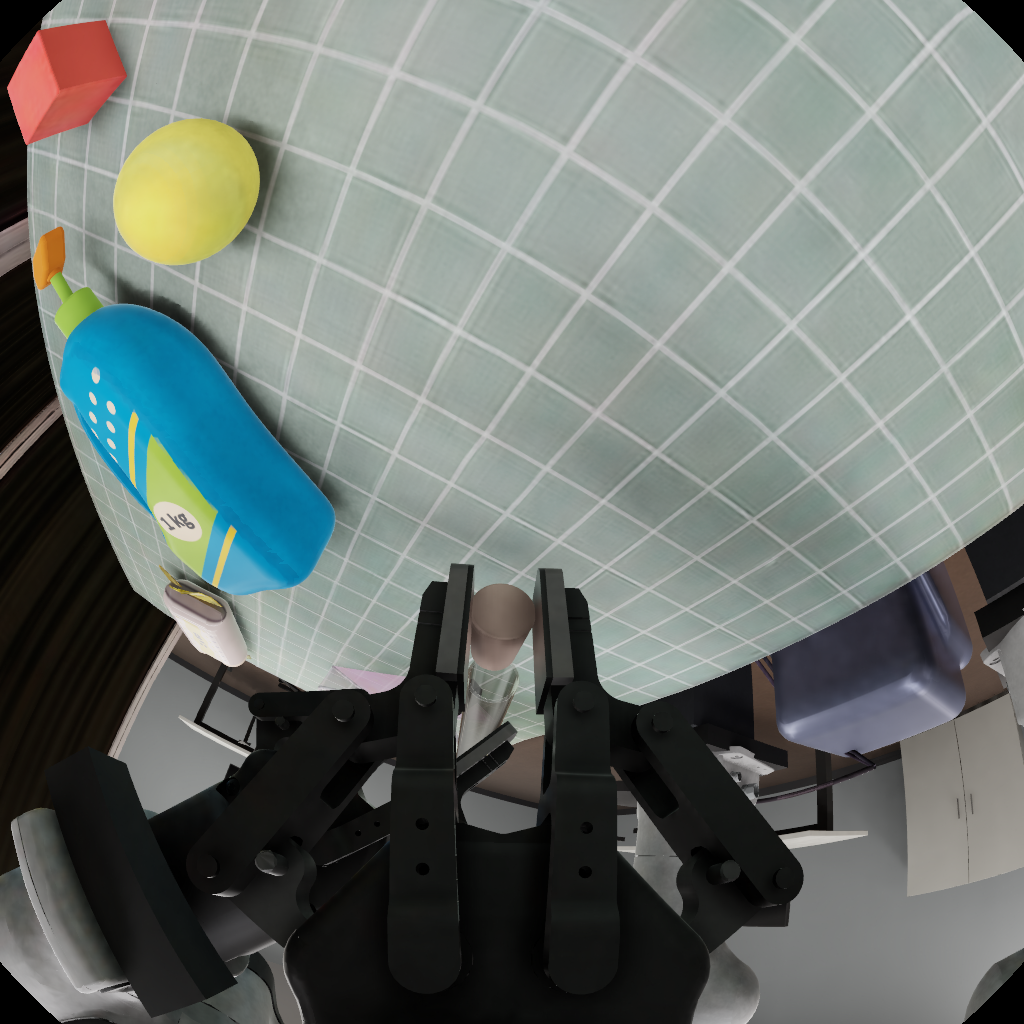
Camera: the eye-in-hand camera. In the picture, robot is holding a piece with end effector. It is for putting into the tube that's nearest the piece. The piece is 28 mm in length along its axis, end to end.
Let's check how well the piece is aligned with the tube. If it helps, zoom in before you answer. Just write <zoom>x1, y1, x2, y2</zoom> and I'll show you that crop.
<zoom>450, 580, 580, 710</zoom>
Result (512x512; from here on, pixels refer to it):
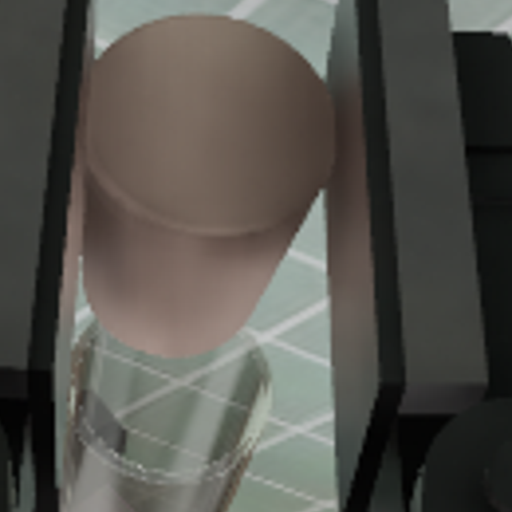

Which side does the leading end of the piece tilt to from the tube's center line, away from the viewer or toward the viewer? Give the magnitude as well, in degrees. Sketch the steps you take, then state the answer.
If it were straight, the piece would be seen about 24° from end-on
It's seen about 27° from end-on
Its rear end leans 27 - 24 = 3° away from the viewer, so its leading end points toward the viewer
Answer: Toward, 3 degrees

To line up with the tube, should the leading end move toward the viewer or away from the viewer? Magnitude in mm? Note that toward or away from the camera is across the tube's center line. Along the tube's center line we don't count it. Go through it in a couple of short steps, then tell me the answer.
Leading end at (170, 279), tube at (170, 383)
Gap along the axis ≈ 13.2 mm
Pushed straight in, it lands at (156, 335)
Its miss has a component of 43.2 px away from the viewer
Scale that way ≈ 9.91 px/mm
Offset = 43.2 / 9.91 = 4.4 mm
Answer: Toward, 4.4 mm
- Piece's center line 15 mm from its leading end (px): (189, 198)
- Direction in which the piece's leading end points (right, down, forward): [-0.14, 0.68, 0.72]
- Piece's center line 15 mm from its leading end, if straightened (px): (188, 204)
